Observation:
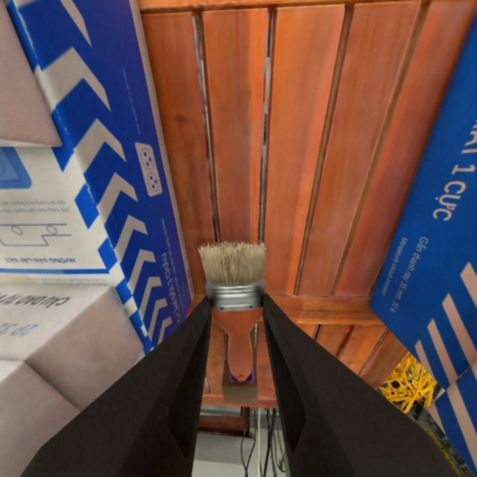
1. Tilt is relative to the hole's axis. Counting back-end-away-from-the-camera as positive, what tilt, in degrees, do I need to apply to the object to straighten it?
3.8 degrees
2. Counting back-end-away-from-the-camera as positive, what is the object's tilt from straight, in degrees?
-3.8 degrees
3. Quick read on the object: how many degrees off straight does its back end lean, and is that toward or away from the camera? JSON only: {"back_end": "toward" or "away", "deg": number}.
{"back_end": "toward", "deg": 3.8}
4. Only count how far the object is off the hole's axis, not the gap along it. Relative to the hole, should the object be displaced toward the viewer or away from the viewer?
Away from the viewer
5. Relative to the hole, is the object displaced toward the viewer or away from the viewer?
Toward the viewer
